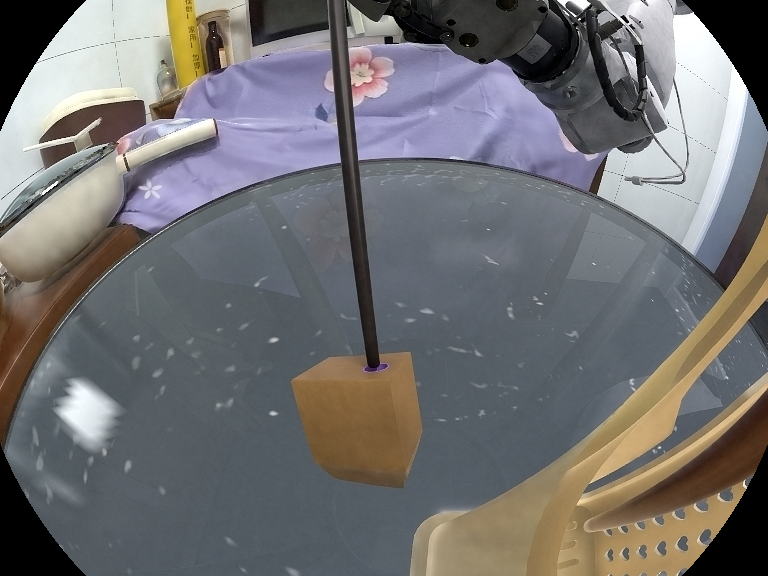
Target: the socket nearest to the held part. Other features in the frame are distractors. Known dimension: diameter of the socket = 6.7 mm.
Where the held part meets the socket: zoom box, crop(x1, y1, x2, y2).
crop(310, 290, 420, 400)
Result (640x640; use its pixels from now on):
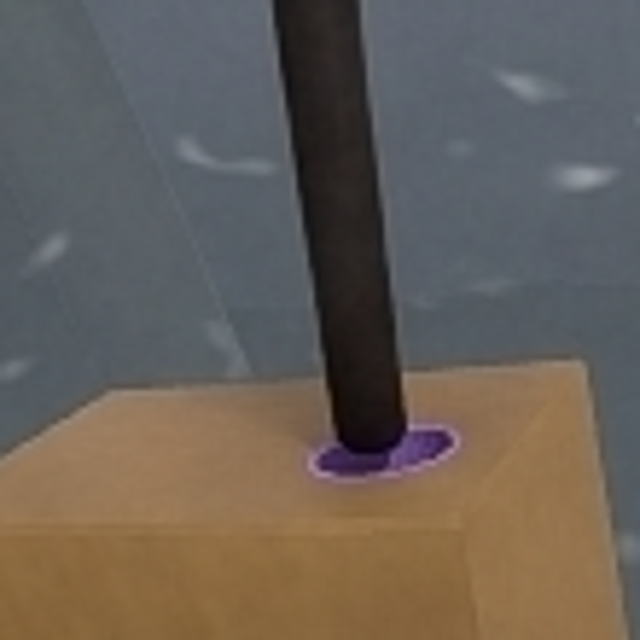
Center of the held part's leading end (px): (373, 448)
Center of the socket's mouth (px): (384, 451)
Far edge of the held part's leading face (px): (371, 437)
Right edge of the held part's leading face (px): (410, 443)
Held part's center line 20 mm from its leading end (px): (320, 41)
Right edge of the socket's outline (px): (453, 439)
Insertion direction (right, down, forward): [0.17, 0.99, 0.03]
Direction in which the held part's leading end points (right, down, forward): [0.12, 0.99, 0.02]
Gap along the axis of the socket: 0 mm
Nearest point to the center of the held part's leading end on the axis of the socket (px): (384, 449)

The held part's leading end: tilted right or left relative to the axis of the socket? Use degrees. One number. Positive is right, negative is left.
-3

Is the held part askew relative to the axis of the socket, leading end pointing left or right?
Left
